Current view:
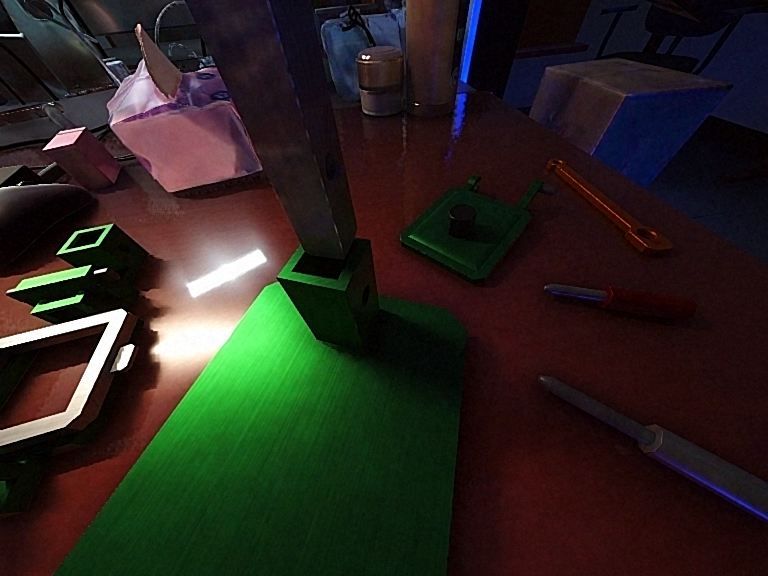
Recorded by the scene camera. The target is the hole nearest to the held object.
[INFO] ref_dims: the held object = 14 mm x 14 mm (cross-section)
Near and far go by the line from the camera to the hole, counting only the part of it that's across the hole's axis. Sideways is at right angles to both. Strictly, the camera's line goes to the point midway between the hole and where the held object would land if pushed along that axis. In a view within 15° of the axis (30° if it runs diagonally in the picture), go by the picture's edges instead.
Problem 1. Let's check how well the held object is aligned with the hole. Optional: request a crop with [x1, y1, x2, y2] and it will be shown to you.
[200, 60, 500, 360]
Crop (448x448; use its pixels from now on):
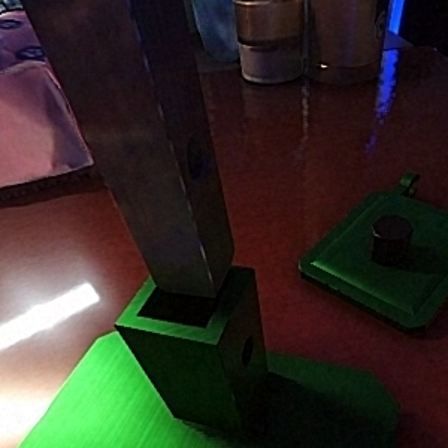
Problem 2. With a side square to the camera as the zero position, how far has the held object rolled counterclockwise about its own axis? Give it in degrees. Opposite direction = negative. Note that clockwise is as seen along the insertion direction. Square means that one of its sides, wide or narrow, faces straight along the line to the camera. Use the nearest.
-33
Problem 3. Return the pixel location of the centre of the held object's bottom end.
[199, 276]
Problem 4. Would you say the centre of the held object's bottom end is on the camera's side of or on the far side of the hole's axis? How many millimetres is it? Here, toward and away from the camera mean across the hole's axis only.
3 mm to the far side
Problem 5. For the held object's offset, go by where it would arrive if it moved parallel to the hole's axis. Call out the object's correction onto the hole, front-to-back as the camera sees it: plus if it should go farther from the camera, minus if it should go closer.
-3 mm
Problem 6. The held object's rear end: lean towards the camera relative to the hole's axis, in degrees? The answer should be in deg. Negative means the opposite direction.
0
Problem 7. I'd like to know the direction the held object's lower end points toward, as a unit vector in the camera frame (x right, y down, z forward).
[0.08, 0.60, 0.80]
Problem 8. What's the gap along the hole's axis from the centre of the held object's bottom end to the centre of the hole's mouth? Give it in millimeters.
1 mm
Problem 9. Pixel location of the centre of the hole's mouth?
[187, 294]
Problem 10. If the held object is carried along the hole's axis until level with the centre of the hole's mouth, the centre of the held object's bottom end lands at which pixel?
[201, 280]
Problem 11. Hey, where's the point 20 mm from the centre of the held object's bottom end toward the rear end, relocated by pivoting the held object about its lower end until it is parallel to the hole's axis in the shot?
[174, 195]
